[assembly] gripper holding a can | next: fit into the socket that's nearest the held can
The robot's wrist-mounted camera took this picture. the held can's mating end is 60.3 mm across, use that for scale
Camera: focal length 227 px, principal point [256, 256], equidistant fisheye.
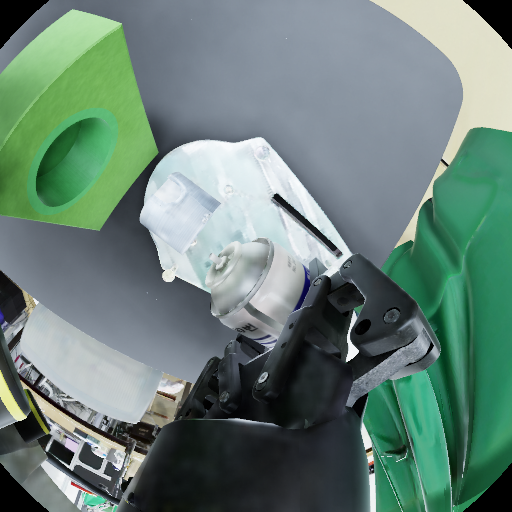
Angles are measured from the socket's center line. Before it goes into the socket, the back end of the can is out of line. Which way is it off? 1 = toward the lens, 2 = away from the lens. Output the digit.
2
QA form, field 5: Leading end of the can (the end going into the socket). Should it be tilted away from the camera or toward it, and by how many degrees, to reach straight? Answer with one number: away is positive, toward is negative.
7°
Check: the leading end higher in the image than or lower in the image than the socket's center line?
higher
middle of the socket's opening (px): [75, 163]
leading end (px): [210, 255]
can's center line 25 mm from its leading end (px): [242, 278]
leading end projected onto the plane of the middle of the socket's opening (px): [81, 155]
